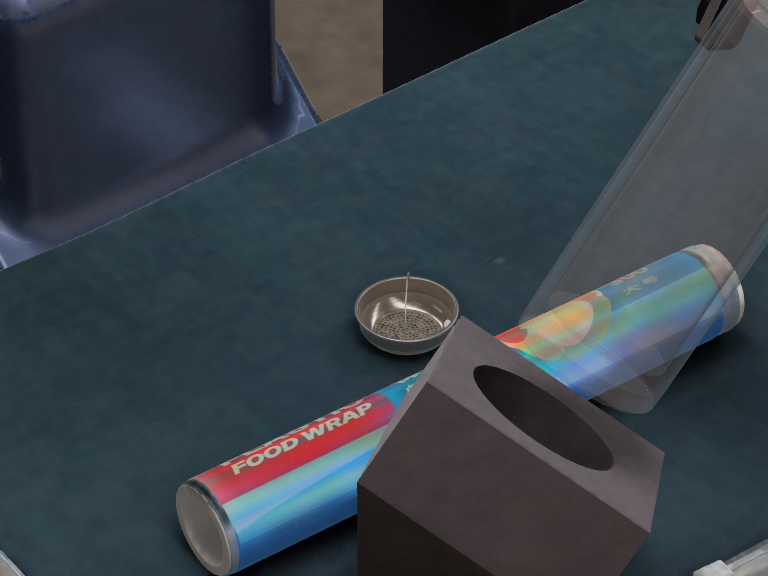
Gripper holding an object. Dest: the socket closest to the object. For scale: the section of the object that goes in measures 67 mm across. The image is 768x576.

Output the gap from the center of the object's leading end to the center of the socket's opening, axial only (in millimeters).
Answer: 25.9

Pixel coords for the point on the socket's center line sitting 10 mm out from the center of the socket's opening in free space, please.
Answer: (557, 398)

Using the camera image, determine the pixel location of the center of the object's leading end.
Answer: (585, 364)

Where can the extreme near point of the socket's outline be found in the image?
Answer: (529, 436)

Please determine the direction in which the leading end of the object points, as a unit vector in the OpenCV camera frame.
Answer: [-0.50, 0.79, 0.34]

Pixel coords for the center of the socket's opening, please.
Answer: (543, 417)

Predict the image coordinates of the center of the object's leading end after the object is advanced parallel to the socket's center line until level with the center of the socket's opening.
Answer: (550, 413)

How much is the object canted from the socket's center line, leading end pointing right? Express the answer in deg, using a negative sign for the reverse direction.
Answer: 1

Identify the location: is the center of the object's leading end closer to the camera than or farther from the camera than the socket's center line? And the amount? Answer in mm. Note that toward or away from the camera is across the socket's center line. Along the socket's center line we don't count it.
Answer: 10.3 mm farther

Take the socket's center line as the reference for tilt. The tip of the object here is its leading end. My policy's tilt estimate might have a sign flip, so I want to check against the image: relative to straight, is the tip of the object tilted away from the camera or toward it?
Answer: The tip is tilted away from the camera.

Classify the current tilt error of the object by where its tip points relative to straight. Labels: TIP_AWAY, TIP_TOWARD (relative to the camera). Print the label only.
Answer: TIP_AWAY
